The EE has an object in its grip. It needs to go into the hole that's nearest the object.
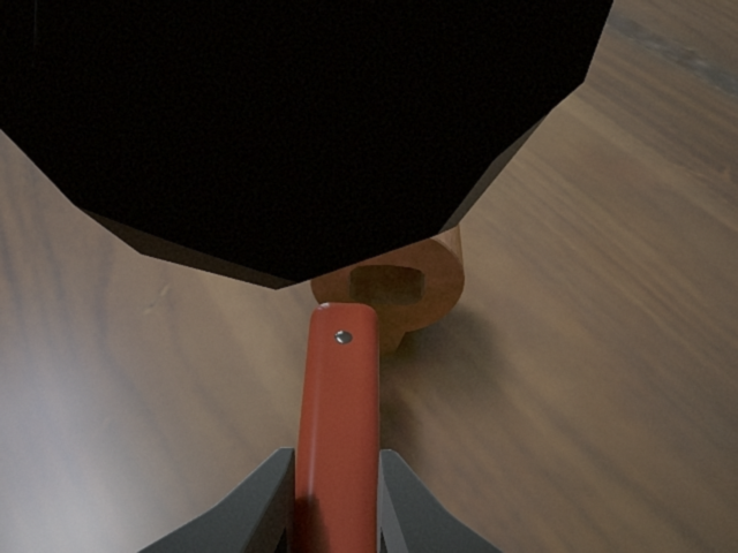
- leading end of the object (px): (344, 311)
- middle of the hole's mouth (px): (386, 285)
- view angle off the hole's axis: 46°
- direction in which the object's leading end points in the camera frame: [0.01, -0.67, 0.74]
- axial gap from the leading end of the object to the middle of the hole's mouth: 6.4 mm
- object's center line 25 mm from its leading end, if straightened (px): (339, 393)
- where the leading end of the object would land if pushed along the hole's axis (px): (346, 292)
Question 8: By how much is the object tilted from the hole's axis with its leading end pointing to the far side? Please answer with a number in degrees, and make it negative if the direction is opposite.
+3
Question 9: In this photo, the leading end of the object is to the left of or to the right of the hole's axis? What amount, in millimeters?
10.4 mm left
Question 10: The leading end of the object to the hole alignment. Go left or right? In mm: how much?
10.4 mm right
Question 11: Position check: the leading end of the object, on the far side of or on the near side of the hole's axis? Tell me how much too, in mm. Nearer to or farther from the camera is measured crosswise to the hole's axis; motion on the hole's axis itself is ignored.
3.6 mm to the far side
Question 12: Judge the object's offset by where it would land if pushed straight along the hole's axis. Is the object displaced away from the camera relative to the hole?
Yes
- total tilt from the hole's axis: 3°
